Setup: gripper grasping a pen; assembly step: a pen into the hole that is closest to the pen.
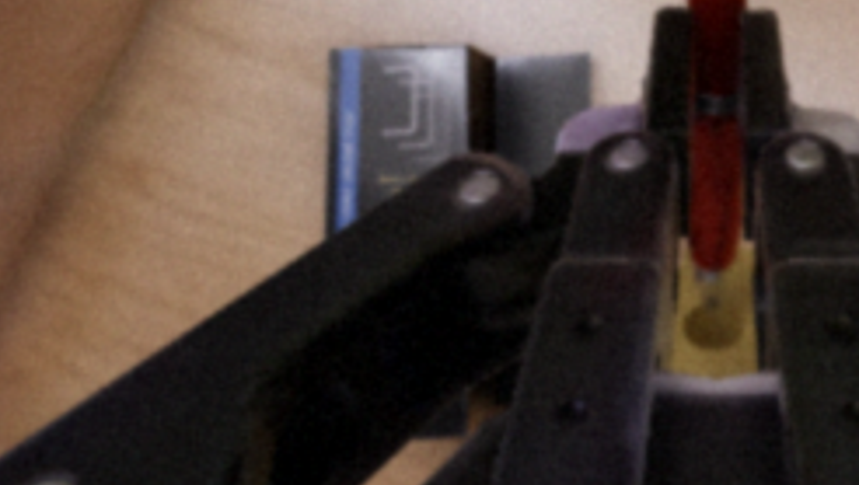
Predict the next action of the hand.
Move the pen 3.4 mm towards the camera. Then push it straight in.
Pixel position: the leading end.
(713, 310)
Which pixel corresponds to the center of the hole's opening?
(713, 325)
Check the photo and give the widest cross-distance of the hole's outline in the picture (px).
62 px
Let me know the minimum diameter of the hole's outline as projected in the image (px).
47 px
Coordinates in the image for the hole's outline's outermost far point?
(714, 302)
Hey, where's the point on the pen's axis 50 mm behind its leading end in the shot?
(715, 112)
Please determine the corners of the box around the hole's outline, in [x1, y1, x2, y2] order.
[682, 302, 744, 350]
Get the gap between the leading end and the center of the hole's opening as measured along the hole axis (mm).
1.2 mm
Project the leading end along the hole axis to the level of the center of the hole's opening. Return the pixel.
(713, 314)
